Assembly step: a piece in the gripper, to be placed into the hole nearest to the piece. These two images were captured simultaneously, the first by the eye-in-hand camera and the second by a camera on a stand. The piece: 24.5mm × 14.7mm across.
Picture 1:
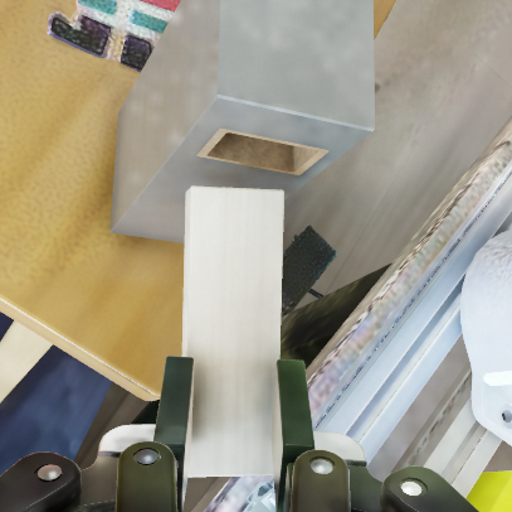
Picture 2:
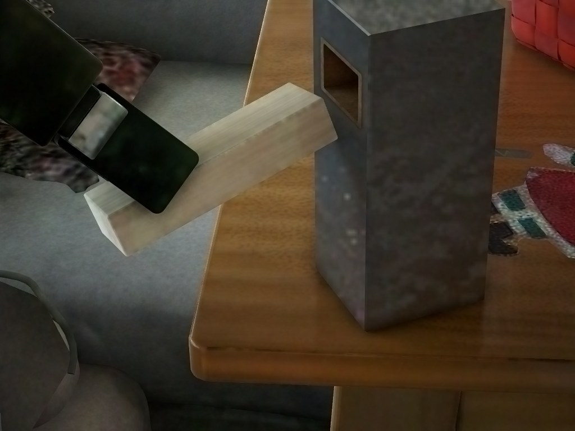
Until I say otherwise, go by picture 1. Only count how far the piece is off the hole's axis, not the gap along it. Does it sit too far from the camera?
Yes.

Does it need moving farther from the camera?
No.

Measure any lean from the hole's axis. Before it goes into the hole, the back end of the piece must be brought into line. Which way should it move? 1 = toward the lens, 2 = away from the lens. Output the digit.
1

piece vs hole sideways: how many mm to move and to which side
7 mm, right
